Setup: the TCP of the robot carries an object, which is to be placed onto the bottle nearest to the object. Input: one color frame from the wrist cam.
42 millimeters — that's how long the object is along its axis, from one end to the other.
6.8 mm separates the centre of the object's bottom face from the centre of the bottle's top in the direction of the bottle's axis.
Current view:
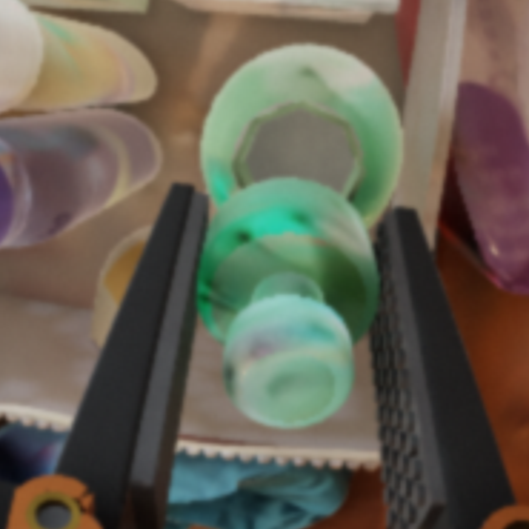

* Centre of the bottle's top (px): [299, 169]
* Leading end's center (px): [287, 254]
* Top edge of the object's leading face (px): [286, 176]
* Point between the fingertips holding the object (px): [289, 244]
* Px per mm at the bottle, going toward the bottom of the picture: 4.8
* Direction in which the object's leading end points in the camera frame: [-0.05, -0.25, 0.97]
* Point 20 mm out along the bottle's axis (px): [296, 184]
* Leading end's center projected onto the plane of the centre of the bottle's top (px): [288, 246]

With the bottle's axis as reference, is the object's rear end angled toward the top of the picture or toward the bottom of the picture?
Down

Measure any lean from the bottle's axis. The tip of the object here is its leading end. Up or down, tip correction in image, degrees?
Down 13°

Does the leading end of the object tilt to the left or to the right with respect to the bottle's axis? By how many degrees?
Left, 2 degrees

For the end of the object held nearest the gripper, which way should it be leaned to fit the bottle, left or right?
left

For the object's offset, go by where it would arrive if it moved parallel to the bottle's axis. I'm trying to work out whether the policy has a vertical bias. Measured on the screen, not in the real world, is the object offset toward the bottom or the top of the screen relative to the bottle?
Bottom

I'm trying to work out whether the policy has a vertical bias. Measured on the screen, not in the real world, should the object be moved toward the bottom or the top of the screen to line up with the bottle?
Top
